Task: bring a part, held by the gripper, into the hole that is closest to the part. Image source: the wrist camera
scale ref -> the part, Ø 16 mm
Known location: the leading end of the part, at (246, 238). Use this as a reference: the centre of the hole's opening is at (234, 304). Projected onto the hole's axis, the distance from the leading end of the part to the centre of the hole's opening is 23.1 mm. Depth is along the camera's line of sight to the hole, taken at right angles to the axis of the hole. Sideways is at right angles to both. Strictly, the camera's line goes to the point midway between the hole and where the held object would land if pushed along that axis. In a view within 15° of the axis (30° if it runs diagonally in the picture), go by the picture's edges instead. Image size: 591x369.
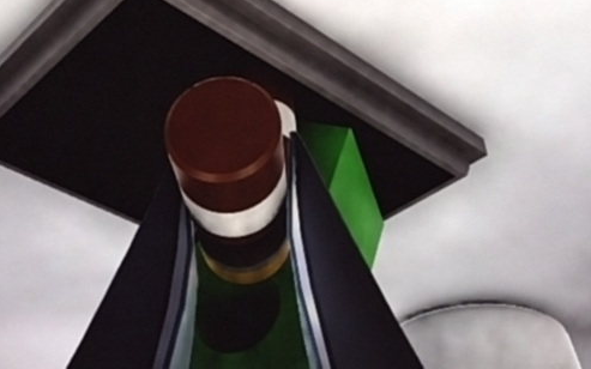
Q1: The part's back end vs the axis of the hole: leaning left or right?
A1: right
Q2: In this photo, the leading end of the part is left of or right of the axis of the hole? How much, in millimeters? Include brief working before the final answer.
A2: Leading end at (246, 238), hole at (234, 304)
Gap along the axis ≈ 23.1 mm
Pushed straight in, it lands at (280, 297)
Its miss has a component of 42.3 px right
Scale that way ≈ 5.18 px/mm
Offset = 42.3 / 5.18 = 8.2 mm
So: right, 8.2 mm
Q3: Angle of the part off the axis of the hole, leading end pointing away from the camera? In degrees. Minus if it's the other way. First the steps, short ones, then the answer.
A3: Leading end at (246, 238)
30 mm back along its center line: (230, 164)
If it were straight, that would be at (188, 139)
The difference has a component of 39.2 px toward the camera
At about 5.09 px/mm, that's 39.2 / 5.09 = 7.7 mm
Its back end leans asin(7.7 / 30) = 15° that way, so its leading end points away from the camera
So: 15
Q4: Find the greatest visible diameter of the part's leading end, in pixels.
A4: 91 px
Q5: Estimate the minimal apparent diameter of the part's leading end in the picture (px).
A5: 87 px
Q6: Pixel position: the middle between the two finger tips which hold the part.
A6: (236, 156)
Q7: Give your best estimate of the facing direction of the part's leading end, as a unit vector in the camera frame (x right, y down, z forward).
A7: [0.06, 0.62, 0.78]
